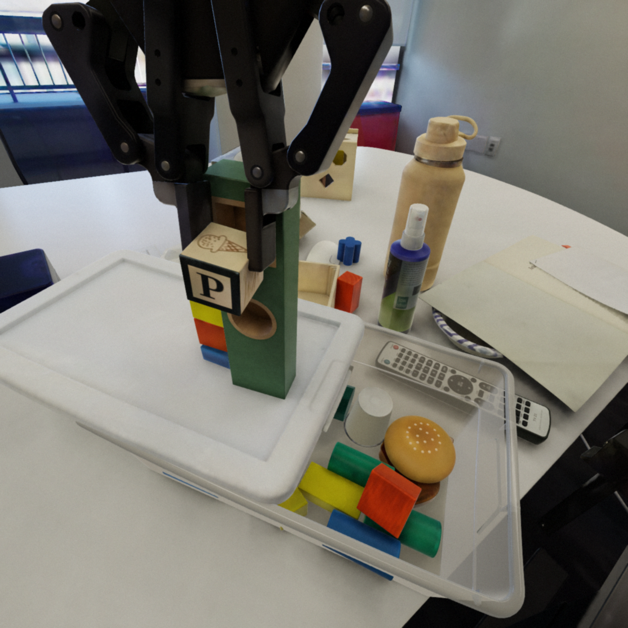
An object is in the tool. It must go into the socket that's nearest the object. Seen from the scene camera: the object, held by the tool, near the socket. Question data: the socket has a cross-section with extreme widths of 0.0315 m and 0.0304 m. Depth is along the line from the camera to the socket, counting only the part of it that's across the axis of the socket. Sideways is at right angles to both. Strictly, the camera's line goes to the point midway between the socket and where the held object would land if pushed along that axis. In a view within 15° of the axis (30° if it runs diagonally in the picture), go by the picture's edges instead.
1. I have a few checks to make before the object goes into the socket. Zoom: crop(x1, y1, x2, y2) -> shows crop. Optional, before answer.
crop(150, 150, 310, 310)
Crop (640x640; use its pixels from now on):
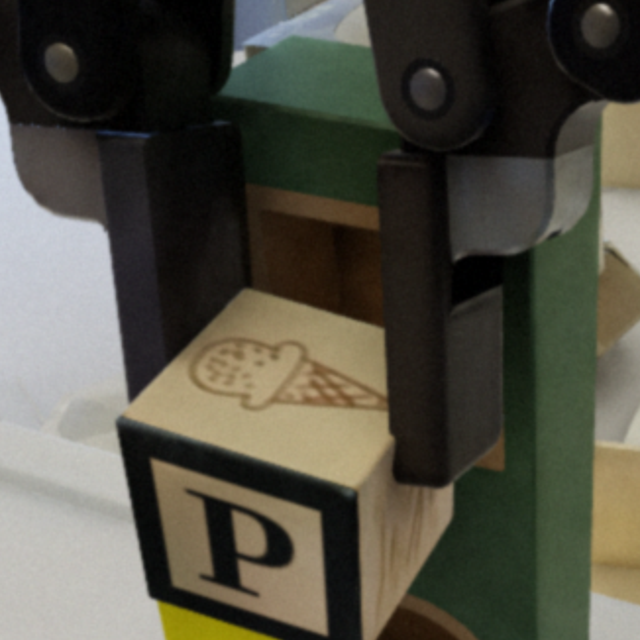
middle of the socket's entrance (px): (374, 332)
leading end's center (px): (354, 406)
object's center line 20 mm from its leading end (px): (284, 494)
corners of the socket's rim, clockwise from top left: (258, 208), (475, 248), (482, 448), (286, 406)
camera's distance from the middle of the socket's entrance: 20.1 cm
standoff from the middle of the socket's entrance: 13.2 mm
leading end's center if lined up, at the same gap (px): (329, 376)
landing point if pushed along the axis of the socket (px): (397, 362)
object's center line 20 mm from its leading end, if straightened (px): (279, 483)
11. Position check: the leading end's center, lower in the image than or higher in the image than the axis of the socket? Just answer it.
lower
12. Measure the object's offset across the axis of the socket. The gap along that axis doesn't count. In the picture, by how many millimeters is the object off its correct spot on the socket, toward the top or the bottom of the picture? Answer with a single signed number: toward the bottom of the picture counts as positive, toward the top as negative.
+5.0 mm
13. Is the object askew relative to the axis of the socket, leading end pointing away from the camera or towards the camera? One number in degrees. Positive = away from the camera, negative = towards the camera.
-3
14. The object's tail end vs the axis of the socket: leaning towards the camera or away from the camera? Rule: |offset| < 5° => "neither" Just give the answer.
neither
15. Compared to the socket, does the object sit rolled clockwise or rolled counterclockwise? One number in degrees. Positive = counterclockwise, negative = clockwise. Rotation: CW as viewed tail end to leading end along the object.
-7
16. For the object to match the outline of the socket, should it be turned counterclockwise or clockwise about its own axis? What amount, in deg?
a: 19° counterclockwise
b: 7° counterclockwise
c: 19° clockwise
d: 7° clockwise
b
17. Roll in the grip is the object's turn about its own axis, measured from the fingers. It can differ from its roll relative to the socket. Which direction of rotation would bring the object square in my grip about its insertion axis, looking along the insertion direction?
Counterclockwise
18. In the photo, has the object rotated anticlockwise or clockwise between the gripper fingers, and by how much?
It has rotated 10° clockwise between the fingers.
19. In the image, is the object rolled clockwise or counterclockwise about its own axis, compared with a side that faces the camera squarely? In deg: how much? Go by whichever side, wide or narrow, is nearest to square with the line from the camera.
counterclockwise, 30°
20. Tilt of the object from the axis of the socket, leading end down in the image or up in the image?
up
